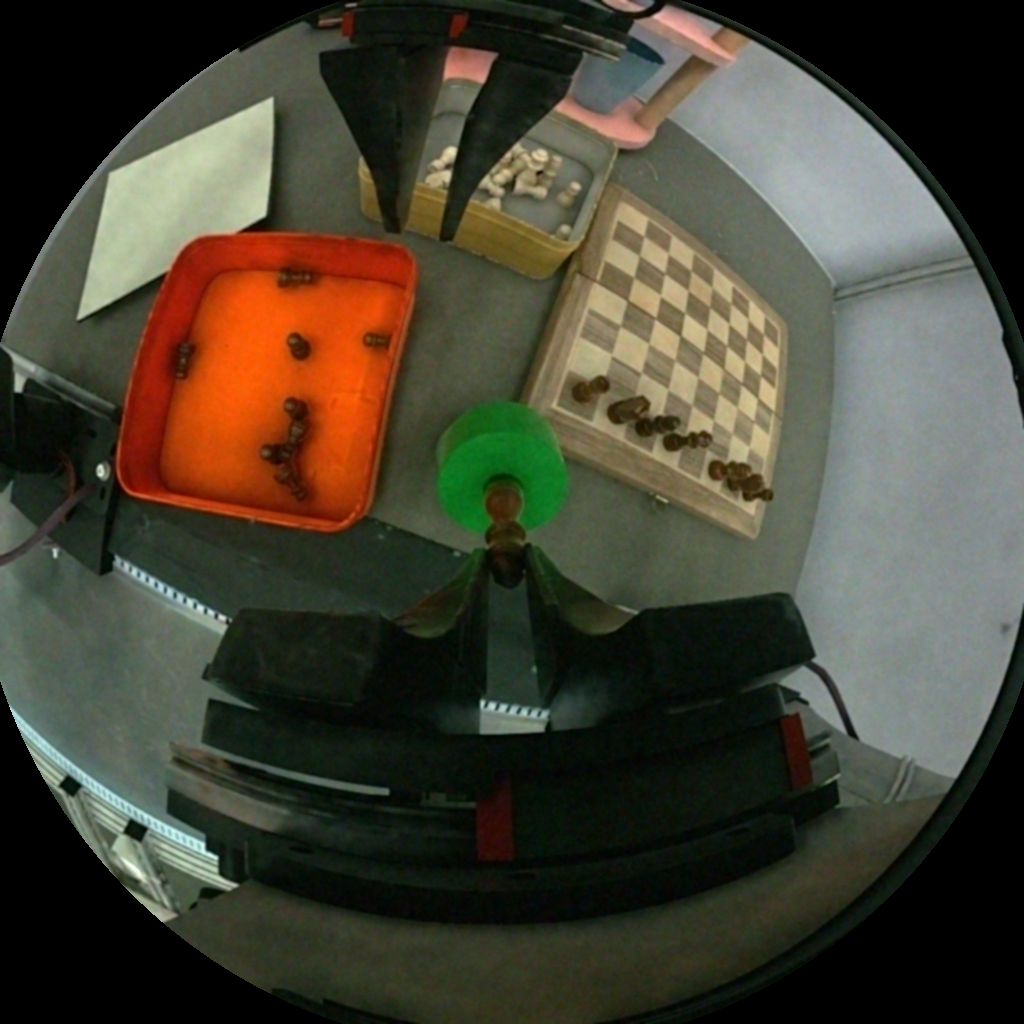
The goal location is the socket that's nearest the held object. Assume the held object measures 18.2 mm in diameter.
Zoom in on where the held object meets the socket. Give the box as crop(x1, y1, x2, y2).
crop(410, 420, 630, 640)
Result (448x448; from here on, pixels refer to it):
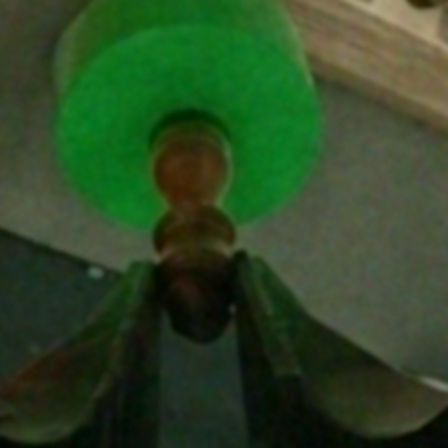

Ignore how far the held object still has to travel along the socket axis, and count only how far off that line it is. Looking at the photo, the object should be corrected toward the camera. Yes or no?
No

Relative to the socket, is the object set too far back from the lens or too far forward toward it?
Too far forward toward the lens, 8.7 mm.
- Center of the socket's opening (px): (189, 142)
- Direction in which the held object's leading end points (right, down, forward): [-0.04, -0.60, 0.80]
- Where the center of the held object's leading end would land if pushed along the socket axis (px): (188, 115)

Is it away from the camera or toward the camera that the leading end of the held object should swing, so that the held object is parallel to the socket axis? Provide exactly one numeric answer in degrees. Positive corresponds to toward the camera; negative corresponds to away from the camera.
+4

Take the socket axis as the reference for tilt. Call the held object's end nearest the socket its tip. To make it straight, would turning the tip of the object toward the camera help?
Yes
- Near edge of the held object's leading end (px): (188, 120)
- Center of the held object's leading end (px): (190, 153)
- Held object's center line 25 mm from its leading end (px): (193, 221)
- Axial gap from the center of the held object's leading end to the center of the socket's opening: 15.2 mm
